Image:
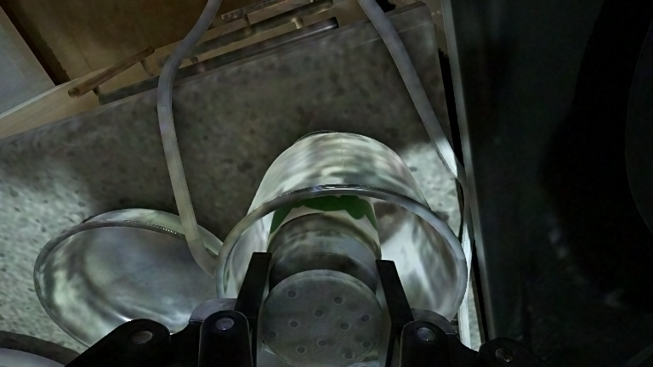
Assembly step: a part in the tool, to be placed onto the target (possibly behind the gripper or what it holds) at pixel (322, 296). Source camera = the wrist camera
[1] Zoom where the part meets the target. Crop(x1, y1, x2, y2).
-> crop(210, 157, 420, 367)
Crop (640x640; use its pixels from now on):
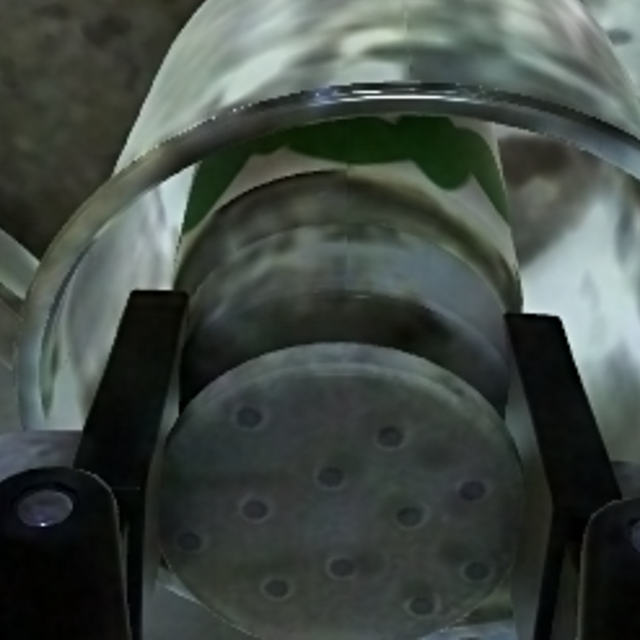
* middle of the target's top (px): [343, 425]
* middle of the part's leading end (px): [340, 487]
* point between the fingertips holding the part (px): [341, 366]
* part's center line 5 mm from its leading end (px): [339, 522]
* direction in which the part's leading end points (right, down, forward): [0.00, -0.40, 0.91]
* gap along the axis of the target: 11.4 mm
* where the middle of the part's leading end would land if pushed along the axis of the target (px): [342, 407]

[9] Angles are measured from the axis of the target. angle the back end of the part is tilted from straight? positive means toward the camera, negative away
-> +7.3°

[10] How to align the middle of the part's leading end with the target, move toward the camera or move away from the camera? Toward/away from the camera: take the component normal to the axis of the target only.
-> away

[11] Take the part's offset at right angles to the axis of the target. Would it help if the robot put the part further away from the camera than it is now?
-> Yes

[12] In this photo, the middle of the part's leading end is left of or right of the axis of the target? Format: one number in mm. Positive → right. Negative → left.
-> -0.2

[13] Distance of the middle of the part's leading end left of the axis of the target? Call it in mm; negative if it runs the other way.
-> +0.2
